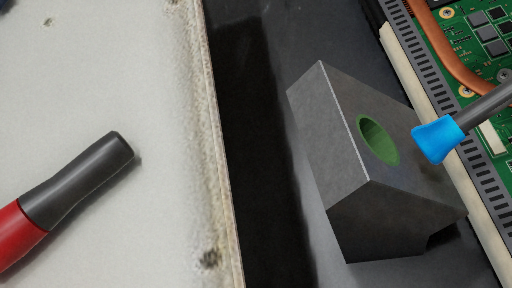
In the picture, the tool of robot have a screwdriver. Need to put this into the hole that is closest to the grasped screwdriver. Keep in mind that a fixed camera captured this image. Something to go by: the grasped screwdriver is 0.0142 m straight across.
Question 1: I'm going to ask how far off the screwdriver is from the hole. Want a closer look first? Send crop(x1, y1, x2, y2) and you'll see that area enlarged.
crop(262, 0, 512, 250)
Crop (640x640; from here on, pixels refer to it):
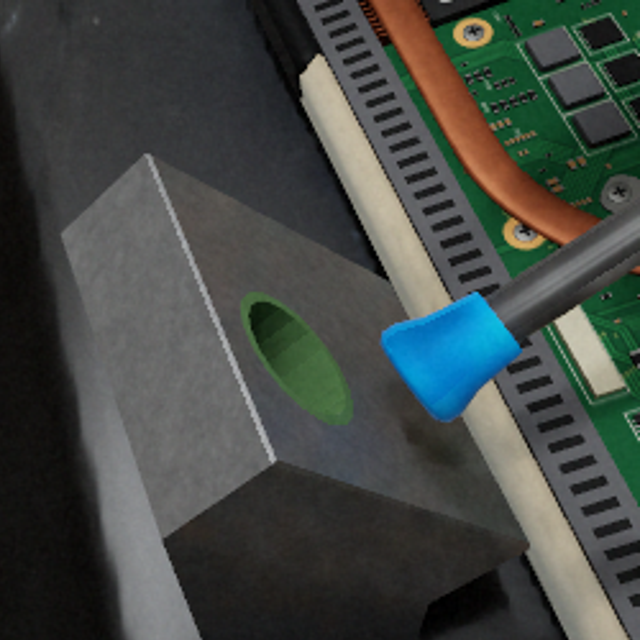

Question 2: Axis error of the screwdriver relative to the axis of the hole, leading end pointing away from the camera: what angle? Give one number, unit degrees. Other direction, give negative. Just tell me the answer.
-14

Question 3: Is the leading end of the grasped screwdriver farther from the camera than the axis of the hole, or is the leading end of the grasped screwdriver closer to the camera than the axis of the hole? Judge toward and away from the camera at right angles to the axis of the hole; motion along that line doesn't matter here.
Farther

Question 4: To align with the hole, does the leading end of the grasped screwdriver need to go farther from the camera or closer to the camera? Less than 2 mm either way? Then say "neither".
Closer
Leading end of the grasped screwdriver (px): [408, 381]
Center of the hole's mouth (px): [297, 357]
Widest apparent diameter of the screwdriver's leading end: 111 px
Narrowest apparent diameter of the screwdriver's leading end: 8 px
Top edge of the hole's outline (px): [255, 301]
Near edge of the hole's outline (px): [273, 371]
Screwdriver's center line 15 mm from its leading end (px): [510, 314]
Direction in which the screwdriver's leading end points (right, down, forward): [-0.75, 0.57, 0.33]

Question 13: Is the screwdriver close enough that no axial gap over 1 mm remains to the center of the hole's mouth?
No
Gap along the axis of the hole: 0.0083 m
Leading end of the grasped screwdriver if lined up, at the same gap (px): [346, 321]
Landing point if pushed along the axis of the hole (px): [357, 415]
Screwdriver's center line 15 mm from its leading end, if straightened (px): [506, 314]
